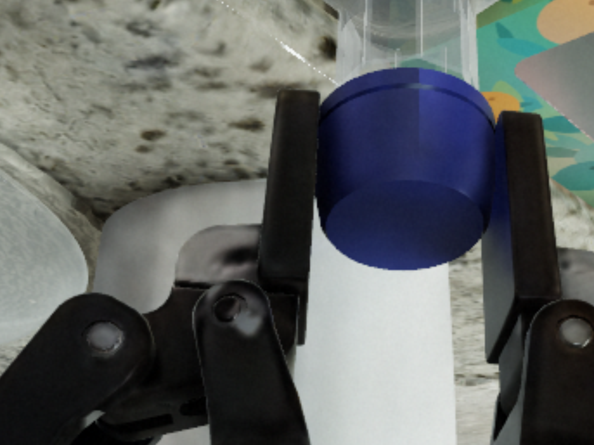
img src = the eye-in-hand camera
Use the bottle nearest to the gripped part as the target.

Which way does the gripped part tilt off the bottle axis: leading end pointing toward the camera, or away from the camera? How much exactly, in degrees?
12° away

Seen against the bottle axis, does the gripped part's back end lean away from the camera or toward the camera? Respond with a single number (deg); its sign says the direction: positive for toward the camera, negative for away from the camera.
12

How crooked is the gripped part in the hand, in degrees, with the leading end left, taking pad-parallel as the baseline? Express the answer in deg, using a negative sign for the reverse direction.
1

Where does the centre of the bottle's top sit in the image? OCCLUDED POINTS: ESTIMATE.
[407, 94]

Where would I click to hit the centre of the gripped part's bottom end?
[404, 127]

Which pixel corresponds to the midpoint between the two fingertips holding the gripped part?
[404, 140]

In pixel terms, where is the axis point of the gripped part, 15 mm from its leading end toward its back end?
[405, 196]

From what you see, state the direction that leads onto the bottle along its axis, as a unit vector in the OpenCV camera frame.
[0.02, -0.82, 0.57]

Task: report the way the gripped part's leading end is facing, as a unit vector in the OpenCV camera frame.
[0.01, -0.68, 0.73]

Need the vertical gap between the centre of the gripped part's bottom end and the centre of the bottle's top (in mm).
6.9

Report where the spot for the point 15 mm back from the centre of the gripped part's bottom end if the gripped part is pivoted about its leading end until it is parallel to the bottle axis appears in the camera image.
[403, 205]

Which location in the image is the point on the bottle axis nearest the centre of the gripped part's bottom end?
[407, 128]

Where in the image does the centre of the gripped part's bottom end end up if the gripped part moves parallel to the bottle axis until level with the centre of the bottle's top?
[404, 94]
